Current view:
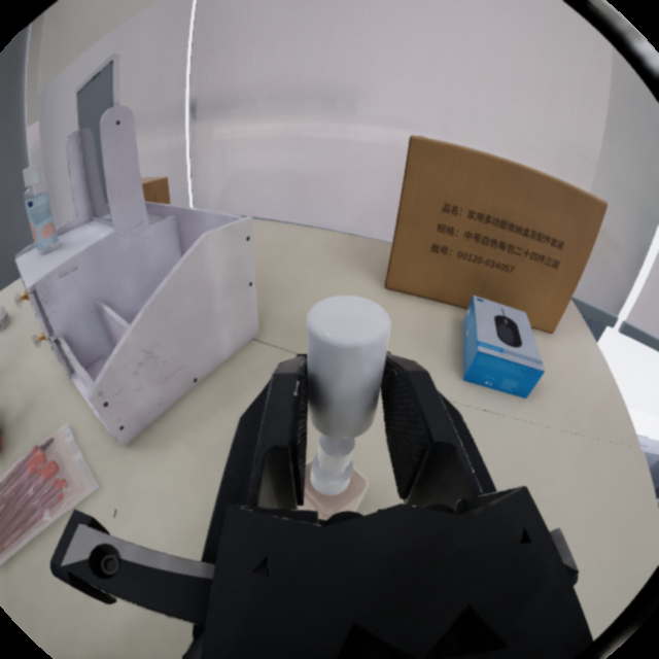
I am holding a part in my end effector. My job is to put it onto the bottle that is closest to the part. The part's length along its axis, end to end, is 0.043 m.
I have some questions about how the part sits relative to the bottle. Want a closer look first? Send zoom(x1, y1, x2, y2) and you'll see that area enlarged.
zoom(230, 280, 470, 520)
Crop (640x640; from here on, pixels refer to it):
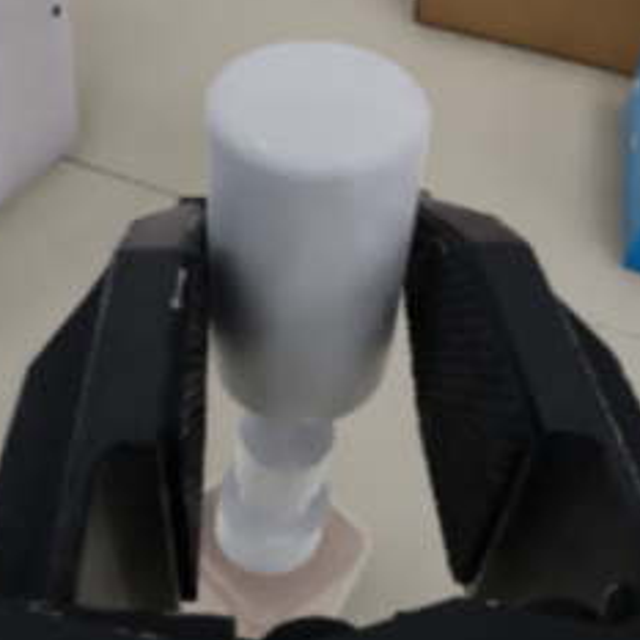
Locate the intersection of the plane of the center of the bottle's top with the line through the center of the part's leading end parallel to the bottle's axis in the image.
(288, 416)
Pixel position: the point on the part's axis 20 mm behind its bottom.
(307, 250)
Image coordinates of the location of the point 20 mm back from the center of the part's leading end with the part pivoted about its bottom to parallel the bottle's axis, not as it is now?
(318, 252)
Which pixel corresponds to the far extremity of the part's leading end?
(311, 289)
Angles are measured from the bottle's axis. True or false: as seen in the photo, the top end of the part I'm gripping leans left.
True
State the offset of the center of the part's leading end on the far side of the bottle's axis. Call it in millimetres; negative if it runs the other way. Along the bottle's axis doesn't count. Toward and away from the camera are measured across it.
2.1
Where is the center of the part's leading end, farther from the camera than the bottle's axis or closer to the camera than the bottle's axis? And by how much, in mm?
2.1 mm farther
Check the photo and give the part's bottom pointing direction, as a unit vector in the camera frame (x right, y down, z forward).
[-0.02, 0.80, 0.59]
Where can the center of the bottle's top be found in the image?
(287, 427)
